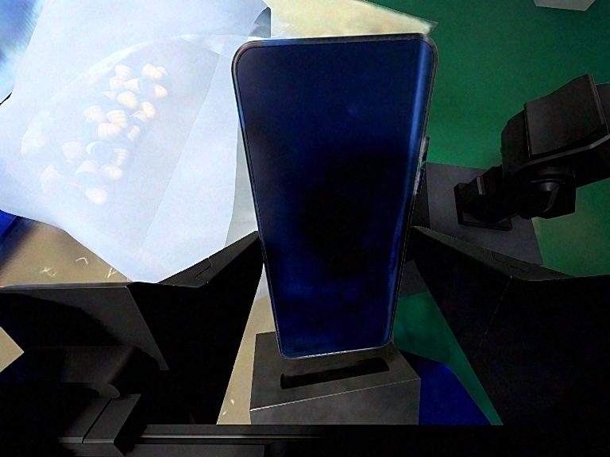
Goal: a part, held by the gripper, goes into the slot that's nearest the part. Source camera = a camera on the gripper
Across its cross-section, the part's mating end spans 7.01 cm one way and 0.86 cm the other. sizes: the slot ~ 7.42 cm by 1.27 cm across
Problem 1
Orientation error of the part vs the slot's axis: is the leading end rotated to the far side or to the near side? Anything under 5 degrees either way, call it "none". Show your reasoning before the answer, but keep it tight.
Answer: If it were straight, the part would be seen about 51° from end-on
It's seen about 35° from end-on
Its rear end leans 51 - 35 = 16° to the near side, so its leading end points to the far side
Answer: Far side

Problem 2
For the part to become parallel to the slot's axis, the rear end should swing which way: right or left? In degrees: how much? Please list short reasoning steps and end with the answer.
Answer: Leading end at x=335, y=349
50 mm back along its center line: x=335, y=289
If it were straight, that would be at x=333, y=275
The difference has a component of 1.2 px right
At about 1.77 px/mm, that's 1.2 / 1.77 = 0.7 mm
Its rear end leans asin(0.7 / 50) = 1° that way, so its leading end points left
Answer: 1 degree left

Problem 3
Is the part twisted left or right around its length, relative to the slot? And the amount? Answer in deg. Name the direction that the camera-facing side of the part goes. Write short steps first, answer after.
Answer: Across its leading end, its midline runs from x=286, y=355 to x=382, y=343
Matched to the slot, that would run from x=287, y=359 to x=380, y=340
So it's rolled about 5° left
Answer: 5 degrees left

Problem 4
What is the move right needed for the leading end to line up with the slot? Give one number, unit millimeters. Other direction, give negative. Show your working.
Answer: Leading end at x=335, y=349, slot at x=335, y=371
Gap along the axis ≈ 20.8 mm
Pushed straight in, it lands at x=335, y=377
Its miss has a component of 0.4 px right
Scale that way ≈ 1.51 px/mm
Offset = 0.4 / 1.51 = 0.3 mm
Answer: -0.3

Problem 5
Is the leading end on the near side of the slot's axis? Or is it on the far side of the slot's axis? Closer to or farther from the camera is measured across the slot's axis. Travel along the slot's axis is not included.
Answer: Near side

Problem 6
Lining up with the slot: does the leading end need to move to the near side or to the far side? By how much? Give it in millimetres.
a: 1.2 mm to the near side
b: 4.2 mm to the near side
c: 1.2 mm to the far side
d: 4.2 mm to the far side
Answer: d
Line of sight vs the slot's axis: 47 degrees
